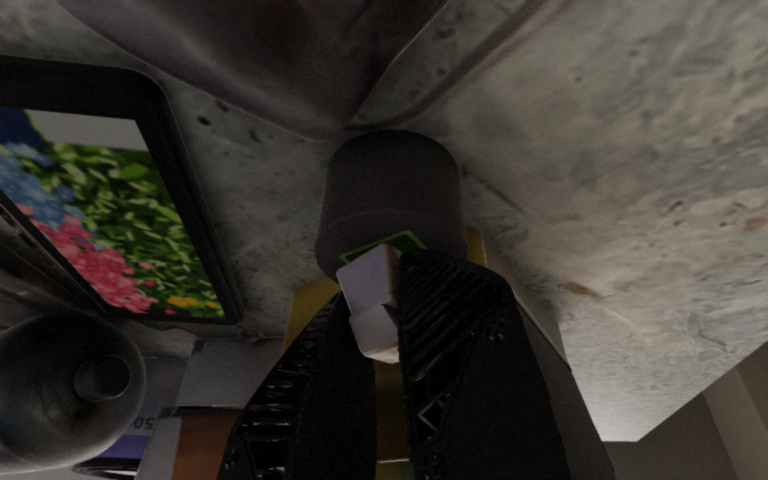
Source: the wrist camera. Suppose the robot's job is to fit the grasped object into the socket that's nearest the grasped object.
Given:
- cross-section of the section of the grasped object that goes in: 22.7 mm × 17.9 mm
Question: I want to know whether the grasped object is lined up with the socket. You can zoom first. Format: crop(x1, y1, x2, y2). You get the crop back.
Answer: crop(260, 140, 510, 390)
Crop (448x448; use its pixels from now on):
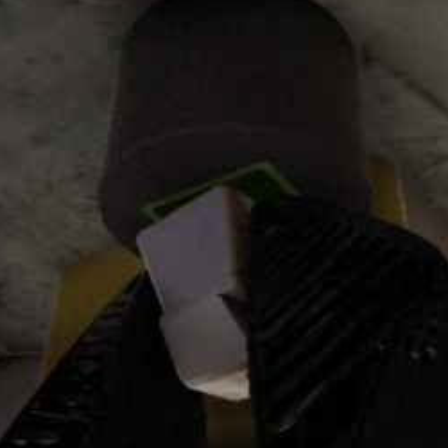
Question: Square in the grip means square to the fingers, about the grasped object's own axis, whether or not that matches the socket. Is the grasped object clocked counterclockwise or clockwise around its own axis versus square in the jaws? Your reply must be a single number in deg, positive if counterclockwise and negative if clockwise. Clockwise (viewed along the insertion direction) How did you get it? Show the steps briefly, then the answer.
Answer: Across its leading end, its midline runs from (169, 248) to (257, 198)
Square in the fingers, that would run from (164, 245) to (262, 201)
So it's rolled about 7° counterclockwise
So: 7
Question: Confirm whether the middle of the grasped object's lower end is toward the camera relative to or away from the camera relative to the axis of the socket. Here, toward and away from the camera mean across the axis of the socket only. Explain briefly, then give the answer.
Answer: Leading end at (211, 224), socket at (233, 215)
Gap along the axis ≈ 4.8 mm
Pushed straight in, it lands at (212, 202)
Its miss has a component of 12.0 px toward the camera
Scale that way ≈ 2.94 px/mm
Offset = 12.0 / 2.94 = 4.1 mm
So: toward
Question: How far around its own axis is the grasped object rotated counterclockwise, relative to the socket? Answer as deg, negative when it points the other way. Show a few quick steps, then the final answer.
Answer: Across its leading end, its midline runs from (169, 248) to (257, 198)
Matched to the socket, that would run from (163, 245) to (262, 201)
So it's rolled about 8° counterclockwise
So: 8
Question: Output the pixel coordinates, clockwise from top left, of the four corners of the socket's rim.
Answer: (150, 209), (261, 167), (316, 220), (210, 255)
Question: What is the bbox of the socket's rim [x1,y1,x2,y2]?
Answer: [150, 167, 316, 255]
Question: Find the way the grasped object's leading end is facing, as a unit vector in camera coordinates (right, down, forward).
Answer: [-0.09, -0.81, 0.58]
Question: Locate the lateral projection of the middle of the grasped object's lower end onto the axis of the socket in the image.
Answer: (233, 236)
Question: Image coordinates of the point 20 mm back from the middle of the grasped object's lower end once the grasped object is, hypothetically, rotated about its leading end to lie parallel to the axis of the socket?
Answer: (207, 324)
